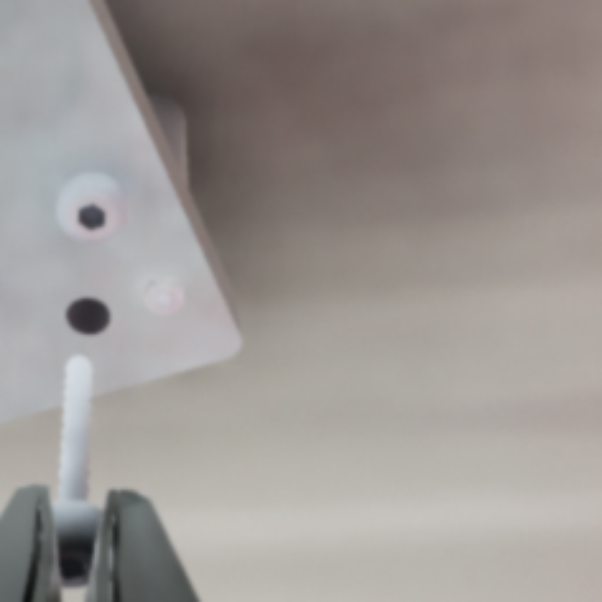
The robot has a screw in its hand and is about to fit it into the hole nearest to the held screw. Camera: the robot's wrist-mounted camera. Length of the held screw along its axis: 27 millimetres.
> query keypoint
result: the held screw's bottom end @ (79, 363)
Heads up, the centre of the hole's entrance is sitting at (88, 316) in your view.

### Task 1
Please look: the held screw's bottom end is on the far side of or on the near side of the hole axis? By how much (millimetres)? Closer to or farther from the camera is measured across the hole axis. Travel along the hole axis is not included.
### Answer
Near side, 4.3 mm
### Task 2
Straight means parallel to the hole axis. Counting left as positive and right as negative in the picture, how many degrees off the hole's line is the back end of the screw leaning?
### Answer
-3°
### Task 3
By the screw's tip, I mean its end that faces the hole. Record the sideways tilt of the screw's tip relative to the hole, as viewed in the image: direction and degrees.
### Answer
Left, 3°
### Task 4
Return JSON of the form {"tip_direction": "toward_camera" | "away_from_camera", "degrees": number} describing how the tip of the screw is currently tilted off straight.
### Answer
{"tip_direction": "toward_camera", "degrees": 5}
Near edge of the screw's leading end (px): (80, 353)
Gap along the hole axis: 15.2 mm
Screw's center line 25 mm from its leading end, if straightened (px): (57, 531)
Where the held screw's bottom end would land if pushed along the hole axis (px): (88, 290)
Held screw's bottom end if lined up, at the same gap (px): (79, 391)
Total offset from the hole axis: 4.3 mm
